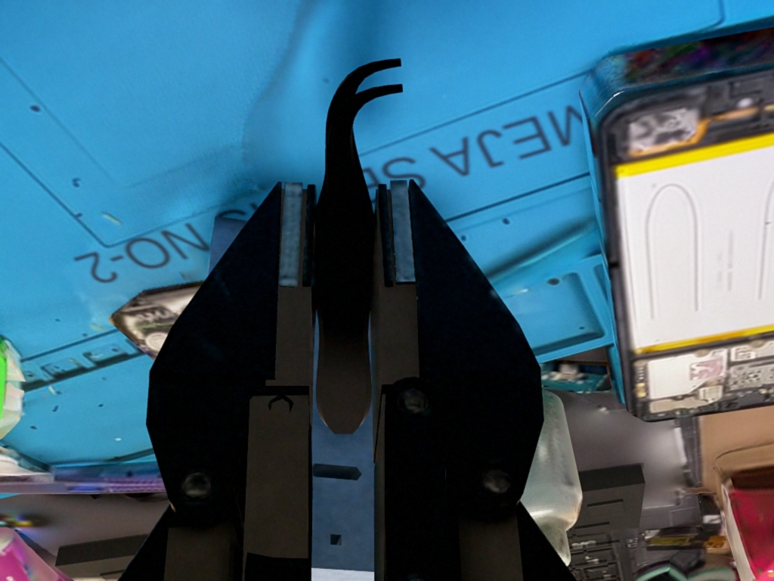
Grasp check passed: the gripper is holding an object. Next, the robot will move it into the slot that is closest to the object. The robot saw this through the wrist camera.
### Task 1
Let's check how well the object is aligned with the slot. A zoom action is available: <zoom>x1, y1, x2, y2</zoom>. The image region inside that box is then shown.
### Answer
<zoom>260, 310, 480, 530</zoom>
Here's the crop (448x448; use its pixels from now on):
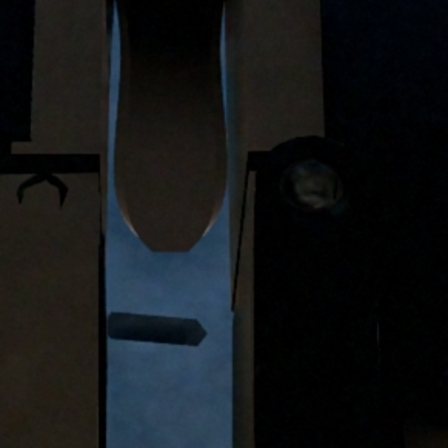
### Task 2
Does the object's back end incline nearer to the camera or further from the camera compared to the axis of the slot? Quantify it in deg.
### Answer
7° nearer
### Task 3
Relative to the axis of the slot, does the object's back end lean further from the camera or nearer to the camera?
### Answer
nearer
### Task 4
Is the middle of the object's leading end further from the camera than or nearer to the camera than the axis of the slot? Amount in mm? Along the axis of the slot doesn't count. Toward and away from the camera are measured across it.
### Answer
3 mm nearer
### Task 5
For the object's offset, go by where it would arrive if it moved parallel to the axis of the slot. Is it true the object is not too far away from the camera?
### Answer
Yes
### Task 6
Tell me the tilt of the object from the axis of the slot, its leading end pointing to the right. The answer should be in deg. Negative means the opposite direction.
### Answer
10
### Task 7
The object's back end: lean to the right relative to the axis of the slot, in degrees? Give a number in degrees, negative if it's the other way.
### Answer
-10
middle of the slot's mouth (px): (154, 329)
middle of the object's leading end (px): (170, 243)
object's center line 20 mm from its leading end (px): (170, 153)
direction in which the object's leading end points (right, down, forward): [-0.04, 0.60, 0.80]
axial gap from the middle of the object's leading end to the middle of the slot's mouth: 24 mm
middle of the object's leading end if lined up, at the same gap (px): (197, 228)
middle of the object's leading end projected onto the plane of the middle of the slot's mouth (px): (128, 343)
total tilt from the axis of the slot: 13°
